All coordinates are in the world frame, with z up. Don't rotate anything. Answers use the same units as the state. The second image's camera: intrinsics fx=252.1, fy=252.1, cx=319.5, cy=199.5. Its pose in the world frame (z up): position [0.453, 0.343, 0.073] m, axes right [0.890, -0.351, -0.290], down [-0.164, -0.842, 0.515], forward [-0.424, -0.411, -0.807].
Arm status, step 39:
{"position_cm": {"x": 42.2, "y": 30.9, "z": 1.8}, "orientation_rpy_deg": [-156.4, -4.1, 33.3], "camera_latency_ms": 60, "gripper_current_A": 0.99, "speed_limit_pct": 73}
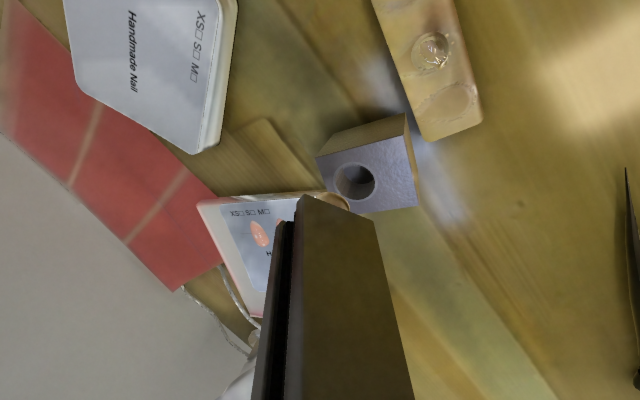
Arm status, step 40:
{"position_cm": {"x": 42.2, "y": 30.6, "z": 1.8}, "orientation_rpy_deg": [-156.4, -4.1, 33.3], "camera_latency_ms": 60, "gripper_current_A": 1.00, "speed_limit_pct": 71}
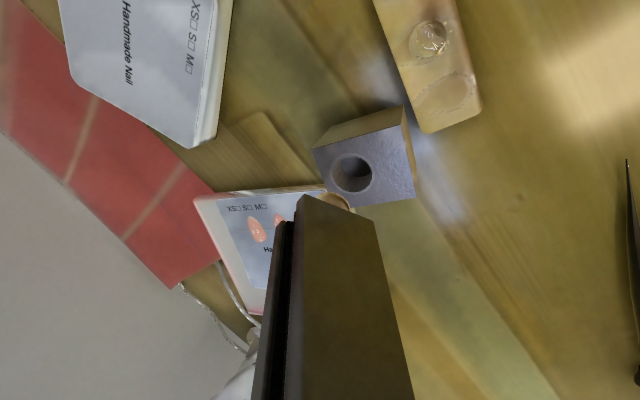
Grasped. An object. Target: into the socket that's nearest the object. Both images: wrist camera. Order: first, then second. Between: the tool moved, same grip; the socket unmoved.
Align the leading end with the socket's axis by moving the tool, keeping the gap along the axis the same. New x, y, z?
{"x": 42.5, "y": 30.6, "z": 1.8}
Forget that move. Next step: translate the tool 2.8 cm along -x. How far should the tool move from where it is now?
{"x": -2.8, "y": 0.0, "z": 0.0}
